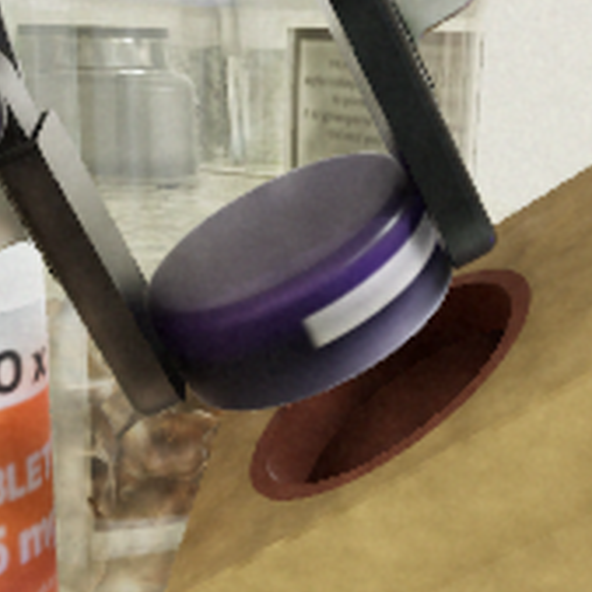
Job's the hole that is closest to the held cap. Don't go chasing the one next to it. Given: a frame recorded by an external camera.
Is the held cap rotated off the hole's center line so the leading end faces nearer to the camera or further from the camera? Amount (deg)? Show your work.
Leading end at x=319, y=321
10 mm back along its center line: x=287, y=260
If it were straight, that would be at x=275, y=265
The difference has a component of 2.4 px nearer to the camera
At about 1.9 px/mm, that's 2.4 / 1.9 = 1.3 mm
Its back end leans asin(1.3 / 10) = 7° that way, so its leading end points further from the camera
Final answer: 7° further
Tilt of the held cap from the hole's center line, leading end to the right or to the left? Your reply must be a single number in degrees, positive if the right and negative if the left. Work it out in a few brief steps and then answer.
Leading end at x=319, y=321
10 mm back along its center line: x=287, y=260
If it were straight, that would be at x=275, y=265
The difference has a component of 12.1 px to the right
At about 7.52 px/mm, that's 12.1 / 7.52 = 1.6 mm
Its back end leans asin(1.6 / 10) = 9° that way, so its leading end points to the left
Final answer: -9
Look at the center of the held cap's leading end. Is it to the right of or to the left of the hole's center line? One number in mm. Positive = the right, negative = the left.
-2.1
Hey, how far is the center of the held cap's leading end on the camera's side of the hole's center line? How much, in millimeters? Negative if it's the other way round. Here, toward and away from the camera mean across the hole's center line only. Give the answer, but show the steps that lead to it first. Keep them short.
Leading end at x=319, y=321, hole at x=383, y=380
Gap along the axis ≈ 12.9 mm
Pushed straight in, it lands at x=373, y=391
Its miss has a component of 2.0 px nearer to the camera
Scale that way ≈ 2.56 px/mm
Offset = 2.0 / 2.56 = 0.8 mm
Final answer: 0.8
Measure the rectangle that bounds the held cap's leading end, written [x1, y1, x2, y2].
[191, 238, 454, 414]
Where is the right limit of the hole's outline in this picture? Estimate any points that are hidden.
x=503, y=287
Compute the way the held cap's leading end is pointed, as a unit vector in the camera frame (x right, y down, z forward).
[0.43, 0.73, 0.53]
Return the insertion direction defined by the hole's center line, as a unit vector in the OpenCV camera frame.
[0.59, 0.69, 0.41]
